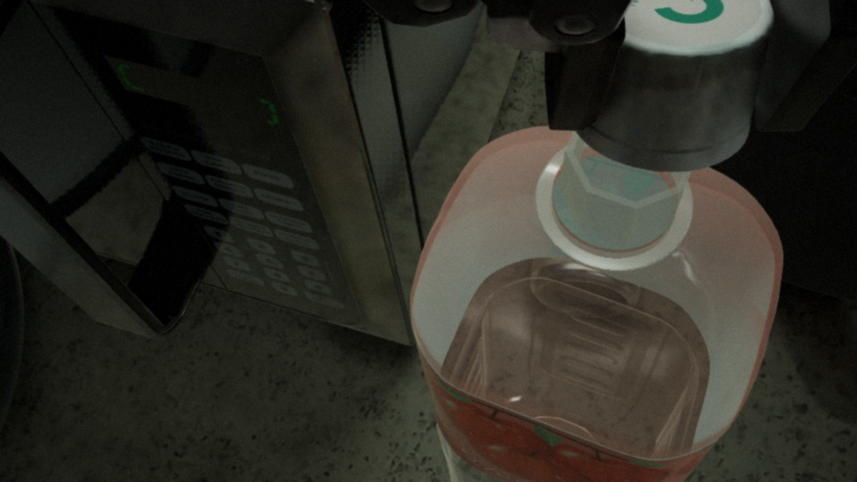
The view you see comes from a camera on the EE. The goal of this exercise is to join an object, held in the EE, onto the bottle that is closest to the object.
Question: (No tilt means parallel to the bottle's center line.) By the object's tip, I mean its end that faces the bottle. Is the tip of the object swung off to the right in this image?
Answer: Yes.
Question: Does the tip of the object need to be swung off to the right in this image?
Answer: No.
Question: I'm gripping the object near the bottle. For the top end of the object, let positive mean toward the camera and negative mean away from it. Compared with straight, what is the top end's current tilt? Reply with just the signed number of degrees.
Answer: -20
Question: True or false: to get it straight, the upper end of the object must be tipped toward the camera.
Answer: True
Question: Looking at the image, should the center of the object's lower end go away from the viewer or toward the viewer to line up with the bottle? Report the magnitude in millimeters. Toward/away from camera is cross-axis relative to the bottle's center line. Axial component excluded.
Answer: 0.3 mm away
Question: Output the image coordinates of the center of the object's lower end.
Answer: [658, 118]
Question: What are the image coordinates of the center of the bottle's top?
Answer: [632, 149]
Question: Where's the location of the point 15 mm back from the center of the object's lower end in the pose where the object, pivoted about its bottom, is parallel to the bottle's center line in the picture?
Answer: [672, 68]
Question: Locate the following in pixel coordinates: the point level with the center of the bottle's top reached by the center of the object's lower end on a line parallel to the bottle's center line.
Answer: [647, 154]
